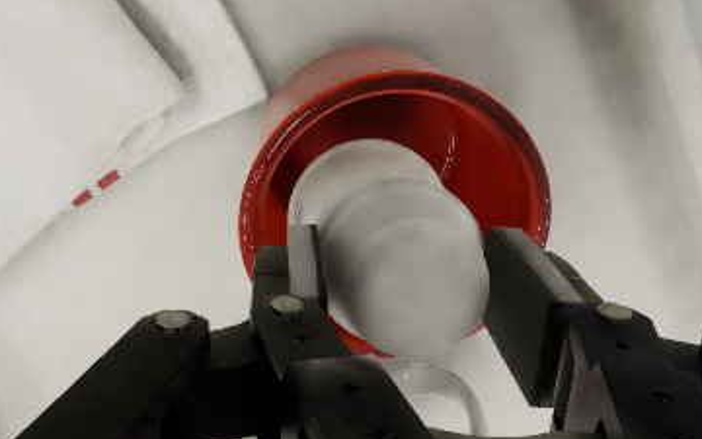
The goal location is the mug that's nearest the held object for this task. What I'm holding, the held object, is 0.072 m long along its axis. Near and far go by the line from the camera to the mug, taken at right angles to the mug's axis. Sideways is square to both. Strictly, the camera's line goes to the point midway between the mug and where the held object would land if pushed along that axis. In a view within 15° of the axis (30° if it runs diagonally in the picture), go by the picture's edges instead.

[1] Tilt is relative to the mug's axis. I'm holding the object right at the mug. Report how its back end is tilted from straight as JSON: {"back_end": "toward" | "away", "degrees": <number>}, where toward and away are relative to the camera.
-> {"back_end": "toward", "degrees": 11}
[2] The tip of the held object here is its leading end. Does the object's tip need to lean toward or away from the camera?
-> It needs to lean toward the camera.
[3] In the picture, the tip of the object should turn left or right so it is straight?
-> right
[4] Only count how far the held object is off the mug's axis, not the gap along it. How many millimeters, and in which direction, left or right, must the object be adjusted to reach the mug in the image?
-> 5.7 mm, right
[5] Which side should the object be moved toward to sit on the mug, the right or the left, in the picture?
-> right
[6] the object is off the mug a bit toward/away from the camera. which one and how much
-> toward, 7.8 mm
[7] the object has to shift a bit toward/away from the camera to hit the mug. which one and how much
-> away, 7.8 mm
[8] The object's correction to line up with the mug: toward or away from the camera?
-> Away
